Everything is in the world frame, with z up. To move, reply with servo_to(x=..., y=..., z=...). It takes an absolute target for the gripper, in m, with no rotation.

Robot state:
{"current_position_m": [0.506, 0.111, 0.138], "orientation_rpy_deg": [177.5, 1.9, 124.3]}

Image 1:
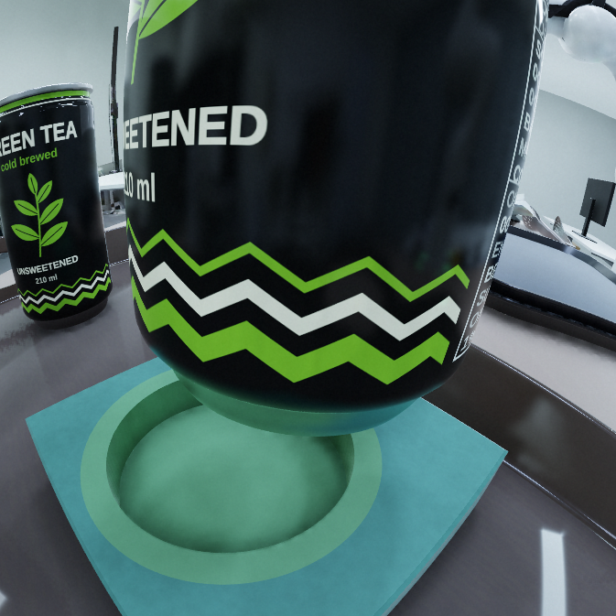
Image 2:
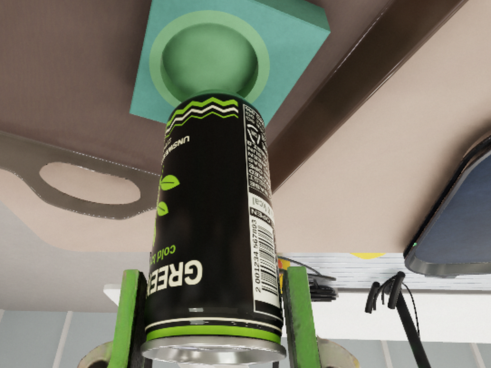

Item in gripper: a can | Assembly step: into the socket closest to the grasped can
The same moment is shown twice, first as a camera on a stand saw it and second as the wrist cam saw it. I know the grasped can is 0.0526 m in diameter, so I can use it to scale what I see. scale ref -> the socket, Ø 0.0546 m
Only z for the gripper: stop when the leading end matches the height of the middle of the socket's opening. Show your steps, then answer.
Now at [0.506, 0.111, 0.138]
Move by [0.000, 0.000, -0.024]
x: 0.506 + 0.000 = 0.506
y: 0.111 + 0.000 = 0.111
z: 0.138 - 0.024 = 0.114
So: servo_to(x=0.506, y=0.111, z=0.114)
